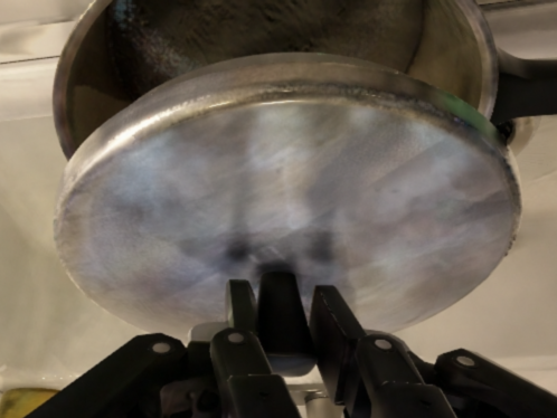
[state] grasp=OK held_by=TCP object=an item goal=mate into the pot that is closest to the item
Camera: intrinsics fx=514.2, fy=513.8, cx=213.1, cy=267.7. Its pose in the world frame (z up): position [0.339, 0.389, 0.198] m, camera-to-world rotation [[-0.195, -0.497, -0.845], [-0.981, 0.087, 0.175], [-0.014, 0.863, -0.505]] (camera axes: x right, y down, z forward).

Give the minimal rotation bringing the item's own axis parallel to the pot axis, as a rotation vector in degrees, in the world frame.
[0, -1, 0]
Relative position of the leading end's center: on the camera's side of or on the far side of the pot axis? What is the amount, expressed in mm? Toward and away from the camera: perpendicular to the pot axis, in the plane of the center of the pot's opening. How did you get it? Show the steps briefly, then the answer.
Leading end at (274, 216), pot at (267, 146)
Gap along the axis ≈ 25.1 mm
Pushed straight in, it lands at (271, 165)
Its miss has a component of 19.6 px away from the camera
Scale that way ≈ 1.76 px/mm
Offset = 19.6 / 1.76 = 11.1 mm
So: 11.1 mm to the far side
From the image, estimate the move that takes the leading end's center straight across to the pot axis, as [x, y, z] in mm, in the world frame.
[11.2, 0.4, 0.0]
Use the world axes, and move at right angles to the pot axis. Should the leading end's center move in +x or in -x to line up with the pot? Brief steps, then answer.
Move right ≈ -1.2 mm, along [-0.07, -1.00, 0.00]
Move away from the camera ≈ -11.1 mm, along [-1.00, 0.07, 0.00]
x: -1.2 × -0.07 + -11.1 × -1.0 = 11.2 mm
So: +x
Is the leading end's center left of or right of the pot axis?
Right
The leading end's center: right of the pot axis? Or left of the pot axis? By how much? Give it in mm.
1.2 mm right
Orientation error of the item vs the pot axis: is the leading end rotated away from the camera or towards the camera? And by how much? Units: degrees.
1° away
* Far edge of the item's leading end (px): (278, 303)
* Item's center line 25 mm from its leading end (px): (277, 272)
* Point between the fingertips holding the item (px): (278, 309)
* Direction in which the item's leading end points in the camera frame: [0.02, -0.85, 0.53]
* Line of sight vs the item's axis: 53°
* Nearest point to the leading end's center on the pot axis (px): (270, 198)
